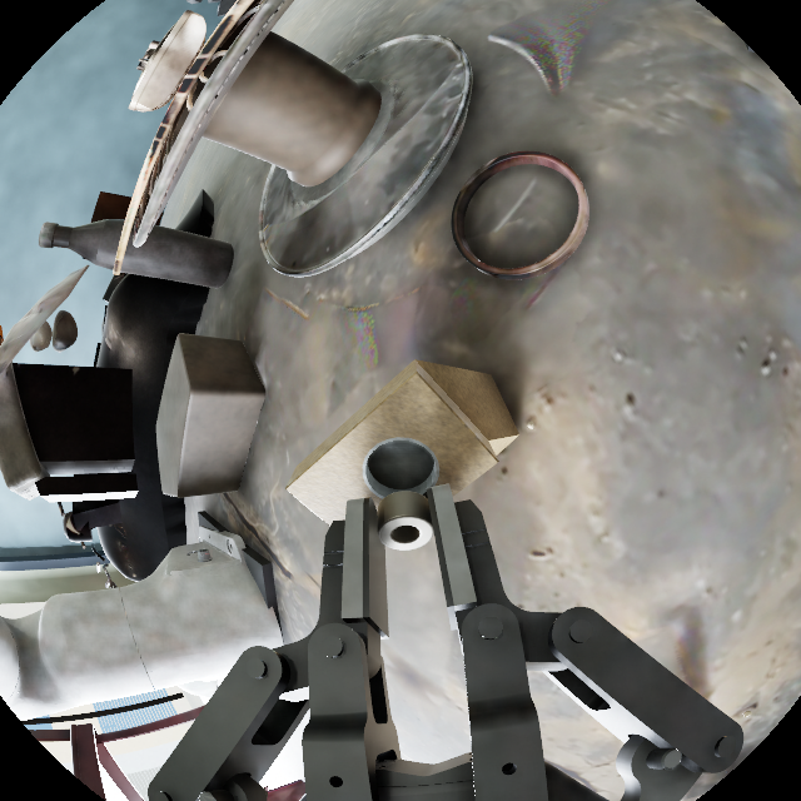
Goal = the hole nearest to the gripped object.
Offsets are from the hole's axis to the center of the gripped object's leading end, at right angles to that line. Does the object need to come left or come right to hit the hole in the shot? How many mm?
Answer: Left, 1 mm
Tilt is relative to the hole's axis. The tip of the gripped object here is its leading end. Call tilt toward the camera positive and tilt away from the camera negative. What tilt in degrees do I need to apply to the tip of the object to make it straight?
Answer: -10°
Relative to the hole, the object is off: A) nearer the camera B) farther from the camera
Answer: B
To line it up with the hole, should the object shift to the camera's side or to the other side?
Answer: the camera's side
